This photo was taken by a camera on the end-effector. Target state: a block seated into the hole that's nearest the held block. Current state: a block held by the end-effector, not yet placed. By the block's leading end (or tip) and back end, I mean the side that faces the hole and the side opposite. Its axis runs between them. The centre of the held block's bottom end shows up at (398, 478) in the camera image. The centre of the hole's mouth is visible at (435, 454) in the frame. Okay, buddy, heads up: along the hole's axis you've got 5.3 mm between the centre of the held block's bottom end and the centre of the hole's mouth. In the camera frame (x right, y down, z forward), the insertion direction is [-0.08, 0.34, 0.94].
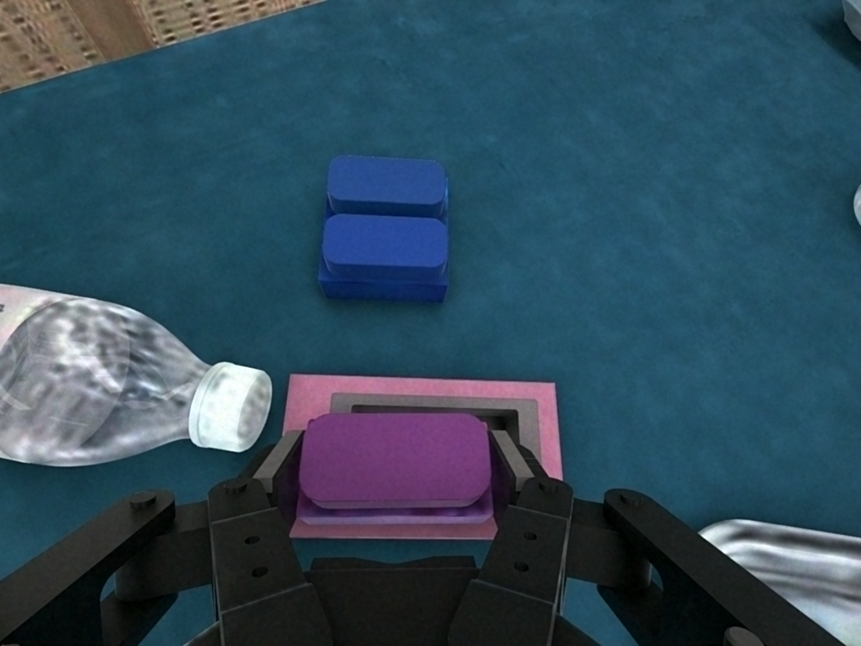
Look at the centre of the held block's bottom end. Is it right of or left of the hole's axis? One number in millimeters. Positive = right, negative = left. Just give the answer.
-14.3

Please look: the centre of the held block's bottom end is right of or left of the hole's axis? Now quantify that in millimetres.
left, 14.3 mm

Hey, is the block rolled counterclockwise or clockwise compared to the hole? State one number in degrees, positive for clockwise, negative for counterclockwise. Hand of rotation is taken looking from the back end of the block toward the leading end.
-0.6

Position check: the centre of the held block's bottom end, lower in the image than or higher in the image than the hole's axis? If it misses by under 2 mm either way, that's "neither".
lower

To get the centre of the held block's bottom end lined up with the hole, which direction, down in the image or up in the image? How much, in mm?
up, 9.0 mm

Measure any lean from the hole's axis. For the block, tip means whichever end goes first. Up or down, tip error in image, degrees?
Down 11.3°

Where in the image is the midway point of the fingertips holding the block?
(397, 458)

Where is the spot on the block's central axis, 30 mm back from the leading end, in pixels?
(399, 459)

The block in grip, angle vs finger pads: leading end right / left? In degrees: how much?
left, 0.3 degrees

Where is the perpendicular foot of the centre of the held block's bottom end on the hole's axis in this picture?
(436, 453)

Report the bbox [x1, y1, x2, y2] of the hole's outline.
[343, 404, 523, 505]

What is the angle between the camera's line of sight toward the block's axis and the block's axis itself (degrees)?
10.9 degrees
